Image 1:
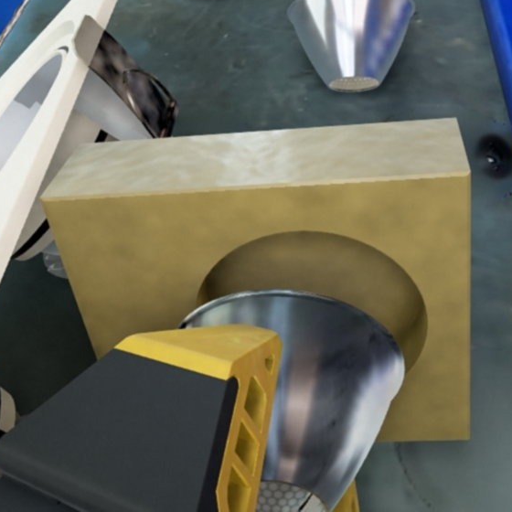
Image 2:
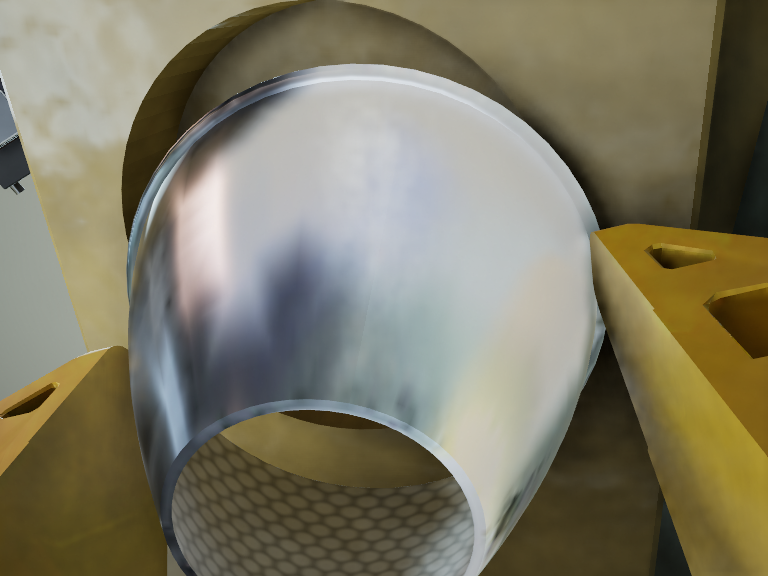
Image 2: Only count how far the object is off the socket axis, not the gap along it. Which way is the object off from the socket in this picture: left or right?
right
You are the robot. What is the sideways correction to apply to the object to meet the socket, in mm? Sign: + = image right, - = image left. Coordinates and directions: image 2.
-8.9 mm
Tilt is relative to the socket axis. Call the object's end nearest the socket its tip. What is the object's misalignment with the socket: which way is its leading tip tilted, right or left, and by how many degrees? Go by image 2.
Left, 9 degrees
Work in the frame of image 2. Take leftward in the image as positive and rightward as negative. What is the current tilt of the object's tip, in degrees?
9°
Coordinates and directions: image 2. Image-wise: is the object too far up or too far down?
Too far down
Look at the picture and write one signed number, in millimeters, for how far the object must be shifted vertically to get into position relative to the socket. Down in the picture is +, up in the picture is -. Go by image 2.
-7.3 mm
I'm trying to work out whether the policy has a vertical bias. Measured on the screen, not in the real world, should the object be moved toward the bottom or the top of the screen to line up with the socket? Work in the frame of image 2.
Top
